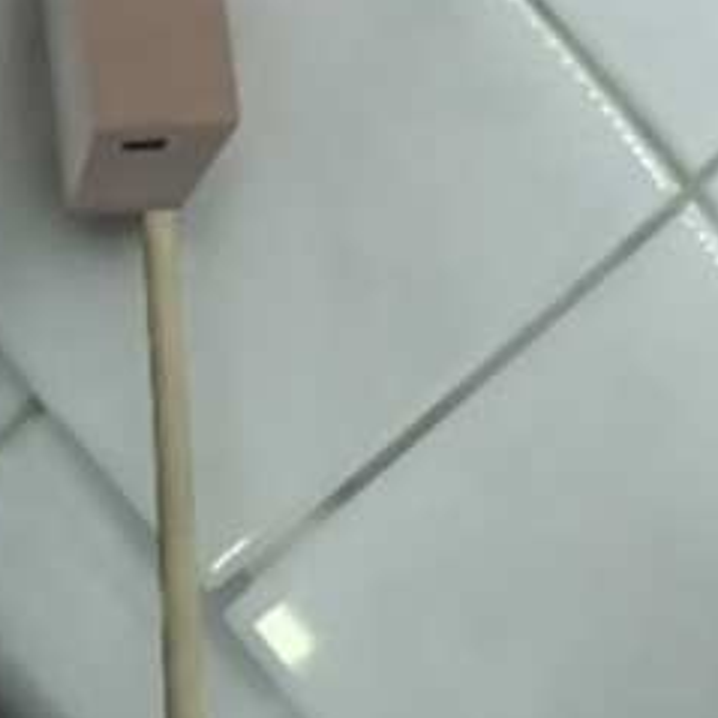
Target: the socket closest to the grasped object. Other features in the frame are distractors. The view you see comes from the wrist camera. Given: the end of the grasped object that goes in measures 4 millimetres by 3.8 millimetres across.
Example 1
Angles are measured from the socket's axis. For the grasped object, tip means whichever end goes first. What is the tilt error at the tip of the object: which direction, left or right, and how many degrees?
Right, 2°

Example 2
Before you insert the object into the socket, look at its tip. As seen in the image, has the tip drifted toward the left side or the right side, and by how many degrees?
The right side, 2 degrees

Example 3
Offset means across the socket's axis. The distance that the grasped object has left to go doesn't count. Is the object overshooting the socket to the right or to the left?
right

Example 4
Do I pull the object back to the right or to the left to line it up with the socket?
left

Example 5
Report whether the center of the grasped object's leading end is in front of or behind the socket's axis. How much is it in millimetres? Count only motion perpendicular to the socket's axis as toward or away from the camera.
0 mm

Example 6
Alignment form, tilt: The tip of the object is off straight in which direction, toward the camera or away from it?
The tip is off straight by 15° away from the camera.

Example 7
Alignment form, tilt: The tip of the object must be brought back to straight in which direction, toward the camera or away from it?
The tip must be brought back 15° toward the camera.

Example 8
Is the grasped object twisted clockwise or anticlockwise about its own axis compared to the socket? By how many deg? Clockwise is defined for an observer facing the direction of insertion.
Can't tell exactly from this view: probably between 4 degrees clockwise and 38 degrees anticlockwise. A closer look or another angle would help.
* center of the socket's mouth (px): (145, 145)
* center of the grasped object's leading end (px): (158, 217)
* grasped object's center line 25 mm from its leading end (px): (170, 411)
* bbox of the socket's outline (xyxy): [118, 138, 171, 152]
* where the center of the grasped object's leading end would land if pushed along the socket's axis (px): (150, 145)
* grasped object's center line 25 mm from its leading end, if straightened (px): (179, 421)
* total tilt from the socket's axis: 15 degrees
